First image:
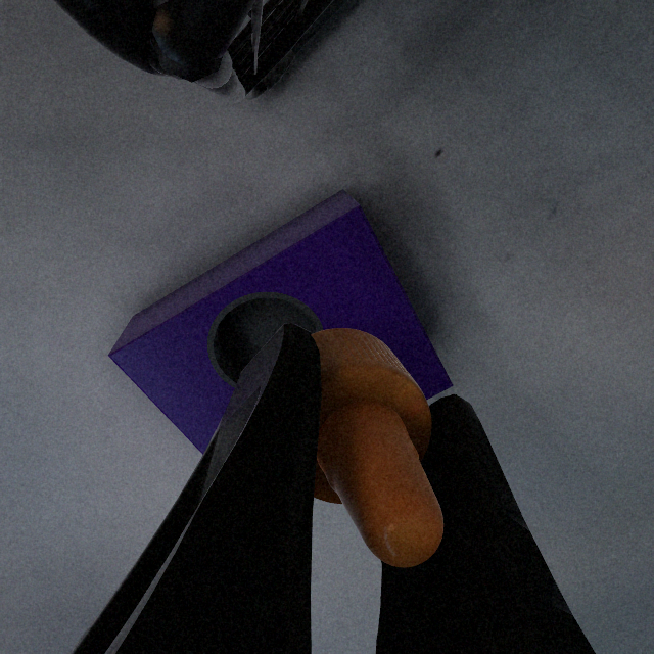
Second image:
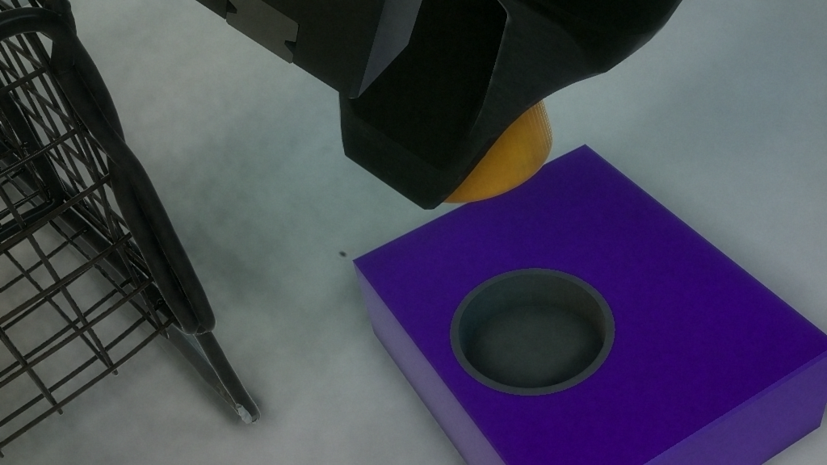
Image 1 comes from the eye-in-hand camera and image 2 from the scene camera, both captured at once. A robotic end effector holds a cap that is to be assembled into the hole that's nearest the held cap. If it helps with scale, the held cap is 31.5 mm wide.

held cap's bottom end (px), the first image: (335, 392)
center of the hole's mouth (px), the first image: (267, 346)
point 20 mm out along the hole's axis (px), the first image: (268, 382)
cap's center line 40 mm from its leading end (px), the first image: (399, 517)
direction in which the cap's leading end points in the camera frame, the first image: [-0.21, -0.31, 0.93]
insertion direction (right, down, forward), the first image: [-0.13, -0.43, 0.89]
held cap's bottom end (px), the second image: (476, 155)
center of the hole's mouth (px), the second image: (531, 327)
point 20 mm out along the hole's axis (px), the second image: (524, 264)
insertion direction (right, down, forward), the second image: [0.16, 0.71, 0.68]
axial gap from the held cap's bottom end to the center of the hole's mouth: 37.5 mm
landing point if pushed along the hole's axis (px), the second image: (494, 280)
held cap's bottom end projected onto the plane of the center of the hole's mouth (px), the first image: (317, 322)
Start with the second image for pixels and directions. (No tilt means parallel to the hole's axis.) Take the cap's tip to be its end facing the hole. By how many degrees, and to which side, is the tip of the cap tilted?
7° to the right
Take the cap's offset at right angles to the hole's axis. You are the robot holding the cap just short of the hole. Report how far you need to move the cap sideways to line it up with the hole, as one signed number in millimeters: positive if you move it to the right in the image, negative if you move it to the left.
+6.8 mm
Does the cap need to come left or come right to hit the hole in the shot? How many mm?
Right, 6.8 mm
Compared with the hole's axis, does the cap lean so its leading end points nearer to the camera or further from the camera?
nearer
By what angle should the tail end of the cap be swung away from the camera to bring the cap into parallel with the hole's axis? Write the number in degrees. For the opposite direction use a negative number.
-5
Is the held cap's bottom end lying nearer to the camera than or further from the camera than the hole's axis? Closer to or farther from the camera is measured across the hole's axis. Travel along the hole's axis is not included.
further
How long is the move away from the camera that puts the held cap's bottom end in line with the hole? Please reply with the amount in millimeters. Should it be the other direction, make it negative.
-15.4
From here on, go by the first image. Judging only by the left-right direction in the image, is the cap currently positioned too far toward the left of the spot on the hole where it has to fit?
No
